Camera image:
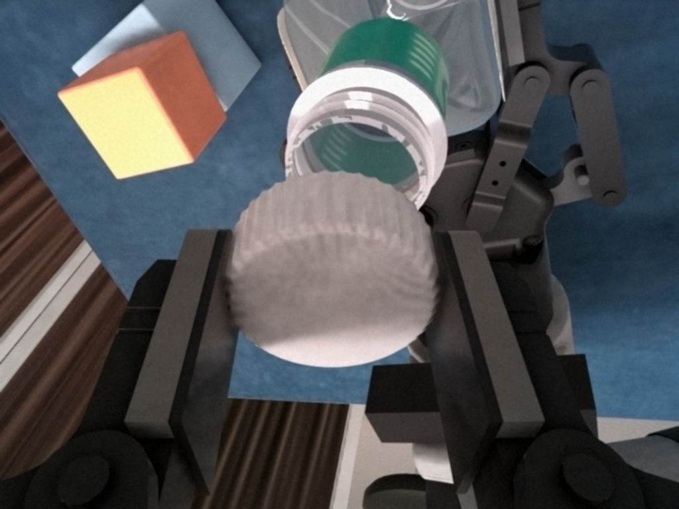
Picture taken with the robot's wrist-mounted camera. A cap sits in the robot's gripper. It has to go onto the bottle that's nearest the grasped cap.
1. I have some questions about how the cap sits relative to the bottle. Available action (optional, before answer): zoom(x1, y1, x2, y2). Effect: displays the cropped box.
zoom(180, 10, 560, 390)
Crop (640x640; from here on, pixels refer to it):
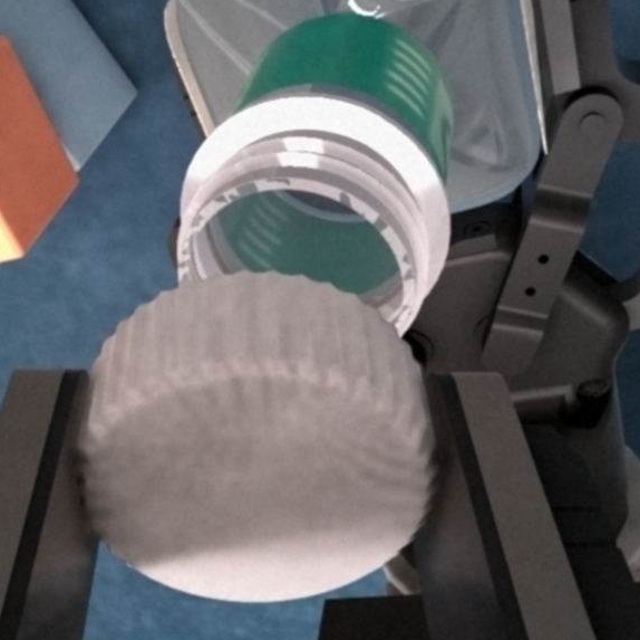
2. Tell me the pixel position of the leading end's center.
x=256, y=408
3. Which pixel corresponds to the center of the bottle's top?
x=293, y=289
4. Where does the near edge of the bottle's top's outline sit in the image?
x=325, y=183
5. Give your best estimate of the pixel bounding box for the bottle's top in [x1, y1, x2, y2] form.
[177, 178, 415, 381]
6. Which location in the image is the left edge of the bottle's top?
x=177, y=254
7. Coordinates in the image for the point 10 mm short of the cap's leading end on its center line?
x=256, y=474
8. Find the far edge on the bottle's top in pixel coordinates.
x=267, y=376
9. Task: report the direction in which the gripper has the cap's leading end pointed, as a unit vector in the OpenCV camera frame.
[-0.01, -0.68, 0.73]
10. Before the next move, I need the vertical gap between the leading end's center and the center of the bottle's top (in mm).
20
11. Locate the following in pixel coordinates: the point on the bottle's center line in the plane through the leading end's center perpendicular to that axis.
x=263, y=392
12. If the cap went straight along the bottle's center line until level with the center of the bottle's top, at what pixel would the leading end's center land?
x=287, y=305
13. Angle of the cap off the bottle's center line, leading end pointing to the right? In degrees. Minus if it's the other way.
-11.3
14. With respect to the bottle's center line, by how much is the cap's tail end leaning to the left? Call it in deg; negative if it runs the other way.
-11.3
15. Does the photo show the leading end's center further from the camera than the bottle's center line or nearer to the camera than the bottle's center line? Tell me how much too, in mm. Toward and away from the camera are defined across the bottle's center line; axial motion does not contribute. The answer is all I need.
3 mm further
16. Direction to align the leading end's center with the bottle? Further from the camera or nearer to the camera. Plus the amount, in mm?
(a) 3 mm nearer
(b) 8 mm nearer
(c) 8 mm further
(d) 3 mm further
a
